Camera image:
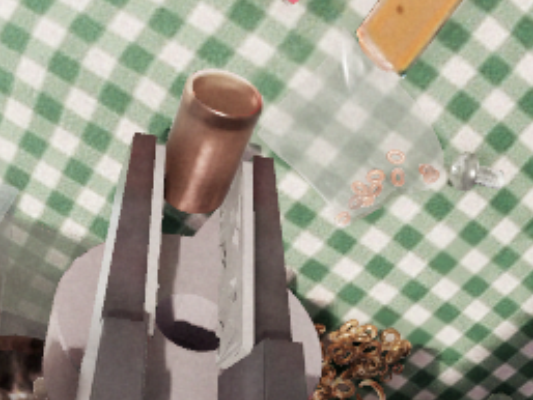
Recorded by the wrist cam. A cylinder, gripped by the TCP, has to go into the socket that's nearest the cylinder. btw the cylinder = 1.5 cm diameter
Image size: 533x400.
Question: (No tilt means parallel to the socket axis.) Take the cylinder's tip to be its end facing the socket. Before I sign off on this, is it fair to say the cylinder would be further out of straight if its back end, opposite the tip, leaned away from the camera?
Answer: No

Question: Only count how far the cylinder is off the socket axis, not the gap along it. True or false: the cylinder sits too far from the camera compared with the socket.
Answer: True

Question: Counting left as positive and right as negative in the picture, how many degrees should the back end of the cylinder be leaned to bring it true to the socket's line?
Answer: 2°

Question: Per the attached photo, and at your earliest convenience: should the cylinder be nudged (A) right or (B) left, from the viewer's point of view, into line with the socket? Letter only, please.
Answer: A

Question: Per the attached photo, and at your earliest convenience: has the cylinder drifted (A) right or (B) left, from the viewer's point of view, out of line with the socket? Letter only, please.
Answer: B
